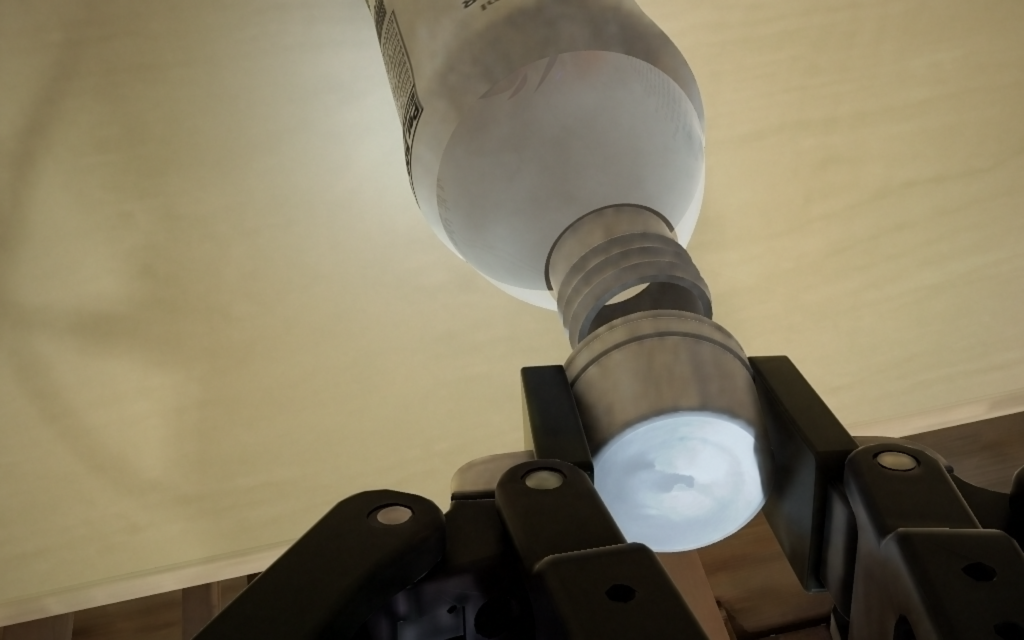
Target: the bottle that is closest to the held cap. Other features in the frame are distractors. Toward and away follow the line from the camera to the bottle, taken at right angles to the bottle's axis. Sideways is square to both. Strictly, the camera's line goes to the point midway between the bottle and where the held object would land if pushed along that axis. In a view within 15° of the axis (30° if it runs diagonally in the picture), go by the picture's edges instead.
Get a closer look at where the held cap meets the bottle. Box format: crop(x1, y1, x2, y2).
crop(490, 180, 800, 490)
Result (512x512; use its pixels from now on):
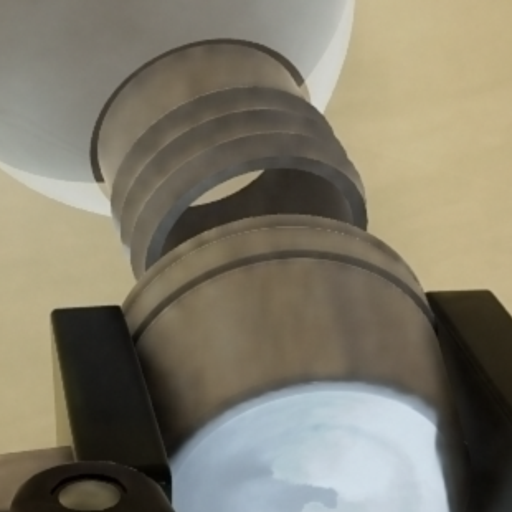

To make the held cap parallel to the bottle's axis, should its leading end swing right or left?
Left

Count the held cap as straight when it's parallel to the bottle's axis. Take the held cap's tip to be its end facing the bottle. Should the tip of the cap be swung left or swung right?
It should be swung left.

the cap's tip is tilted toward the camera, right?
no

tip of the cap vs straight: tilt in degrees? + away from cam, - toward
+9°

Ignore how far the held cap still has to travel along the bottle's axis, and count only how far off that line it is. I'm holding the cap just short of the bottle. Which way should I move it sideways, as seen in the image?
Right.
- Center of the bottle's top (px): (257, 249)
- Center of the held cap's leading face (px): (268, 346)
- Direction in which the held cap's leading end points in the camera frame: [-0.05, -0.56, 0.83]
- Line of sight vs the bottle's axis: 45°
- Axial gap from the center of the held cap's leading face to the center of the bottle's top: 13.9 mm
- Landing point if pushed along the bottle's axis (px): (228, 259)
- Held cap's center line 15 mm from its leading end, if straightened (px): (318, 454)
